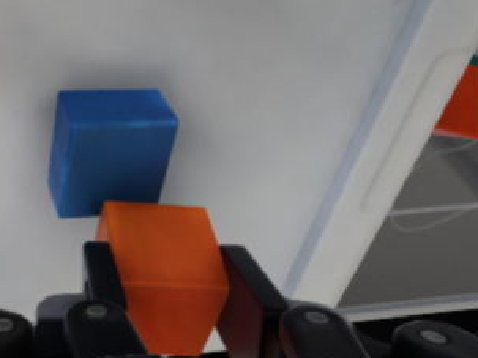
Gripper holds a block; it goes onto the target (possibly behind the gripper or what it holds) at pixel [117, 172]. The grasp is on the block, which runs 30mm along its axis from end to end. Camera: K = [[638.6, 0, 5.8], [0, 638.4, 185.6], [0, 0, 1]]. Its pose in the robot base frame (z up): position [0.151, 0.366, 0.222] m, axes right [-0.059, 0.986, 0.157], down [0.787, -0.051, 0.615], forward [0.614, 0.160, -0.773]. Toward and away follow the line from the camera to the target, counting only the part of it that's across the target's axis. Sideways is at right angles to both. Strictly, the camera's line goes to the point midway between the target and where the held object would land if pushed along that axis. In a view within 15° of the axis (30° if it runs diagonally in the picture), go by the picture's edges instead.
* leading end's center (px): [143, 239]
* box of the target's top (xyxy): [57, 119, 182, 221]
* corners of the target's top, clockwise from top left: [71, 123], [182, 119], [157, 215], [57, 221]
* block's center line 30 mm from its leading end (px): [161, 323]
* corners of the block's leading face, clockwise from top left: [103, 198], [206, 205], [179, 275], [85, 270]
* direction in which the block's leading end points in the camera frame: [0.01, -0.66, 0.76]
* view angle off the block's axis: 47 degrees
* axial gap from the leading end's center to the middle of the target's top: 4.3 mm
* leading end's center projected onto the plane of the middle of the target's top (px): [138, 229]
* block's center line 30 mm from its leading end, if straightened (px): [181, 319]
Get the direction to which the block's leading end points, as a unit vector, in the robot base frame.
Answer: [-0.05, 0.16, -0.99]
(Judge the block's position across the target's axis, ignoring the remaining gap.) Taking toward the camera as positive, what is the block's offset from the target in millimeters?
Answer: -24.0 mm
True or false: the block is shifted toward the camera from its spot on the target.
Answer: False
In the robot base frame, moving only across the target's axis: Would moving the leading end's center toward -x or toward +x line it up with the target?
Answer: -x
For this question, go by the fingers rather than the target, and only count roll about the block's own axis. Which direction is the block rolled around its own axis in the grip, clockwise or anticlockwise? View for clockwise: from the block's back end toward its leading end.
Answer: clockwise
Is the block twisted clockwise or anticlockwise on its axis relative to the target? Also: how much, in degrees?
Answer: clockwise, 1 degree
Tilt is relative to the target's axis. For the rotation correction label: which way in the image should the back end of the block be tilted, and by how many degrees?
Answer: Right, 10°
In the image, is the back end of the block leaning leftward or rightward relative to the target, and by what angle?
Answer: Leftward, 10°
